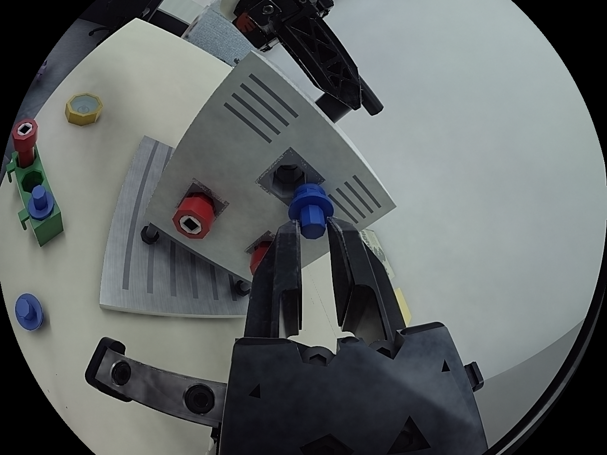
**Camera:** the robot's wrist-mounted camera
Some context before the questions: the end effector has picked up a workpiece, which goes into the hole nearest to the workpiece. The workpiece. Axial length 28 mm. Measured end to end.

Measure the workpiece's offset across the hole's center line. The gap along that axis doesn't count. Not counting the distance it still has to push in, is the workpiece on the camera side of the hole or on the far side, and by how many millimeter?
On the far side, 8 mm.
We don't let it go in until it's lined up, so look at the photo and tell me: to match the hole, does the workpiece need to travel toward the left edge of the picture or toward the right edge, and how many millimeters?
Toward the left edge, 11 mm
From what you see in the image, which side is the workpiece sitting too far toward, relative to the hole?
The right
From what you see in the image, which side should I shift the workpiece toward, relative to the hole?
The left
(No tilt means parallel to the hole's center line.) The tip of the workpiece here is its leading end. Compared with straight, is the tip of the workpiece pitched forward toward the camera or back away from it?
The tip is pitched forward toward the camera.
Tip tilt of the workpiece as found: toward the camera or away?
As found, the tip is tilted 5° toward the camera.
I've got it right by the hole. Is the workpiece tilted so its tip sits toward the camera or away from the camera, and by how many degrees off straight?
Tip toward the camera, 5°
